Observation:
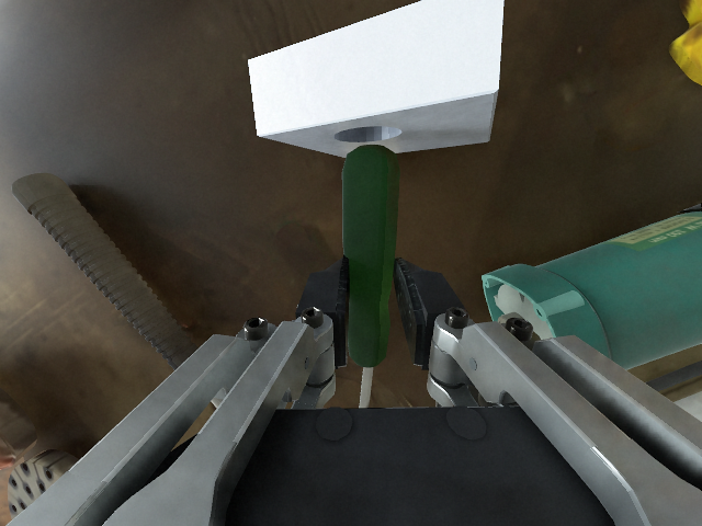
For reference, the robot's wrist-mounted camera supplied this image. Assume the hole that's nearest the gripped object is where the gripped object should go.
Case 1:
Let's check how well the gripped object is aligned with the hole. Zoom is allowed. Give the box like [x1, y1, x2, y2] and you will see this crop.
[180, 90, 490, 400]
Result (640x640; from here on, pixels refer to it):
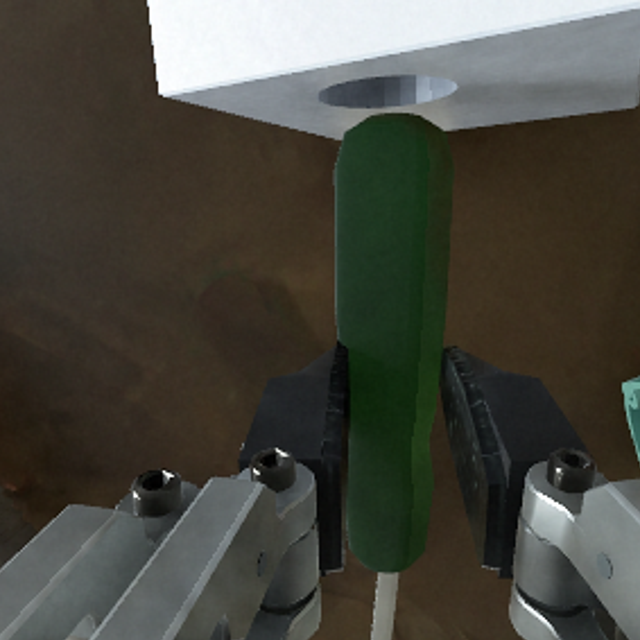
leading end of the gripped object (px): (396, 119)
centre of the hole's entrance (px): (386, 93)
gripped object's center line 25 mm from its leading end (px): (391, 243)
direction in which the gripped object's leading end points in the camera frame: [0.03, -0.98, -0.18]
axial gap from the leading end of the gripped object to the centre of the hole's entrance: 4.8 mm
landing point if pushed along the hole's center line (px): (395, 93)
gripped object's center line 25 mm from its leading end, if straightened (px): (400, 243)
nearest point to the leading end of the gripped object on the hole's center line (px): (387, 119)

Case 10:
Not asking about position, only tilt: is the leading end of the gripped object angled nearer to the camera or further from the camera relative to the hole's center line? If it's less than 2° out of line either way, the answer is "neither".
further

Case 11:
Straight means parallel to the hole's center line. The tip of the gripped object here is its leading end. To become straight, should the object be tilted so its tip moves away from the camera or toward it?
It should be tilted so its tip moves toward the camera.

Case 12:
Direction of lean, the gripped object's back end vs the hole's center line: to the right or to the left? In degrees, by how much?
5° left

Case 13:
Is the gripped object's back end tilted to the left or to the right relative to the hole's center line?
left

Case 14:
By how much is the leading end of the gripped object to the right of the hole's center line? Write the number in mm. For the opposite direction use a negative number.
+1.9

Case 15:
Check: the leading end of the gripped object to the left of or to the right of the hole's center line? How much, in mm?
1.9 mm right
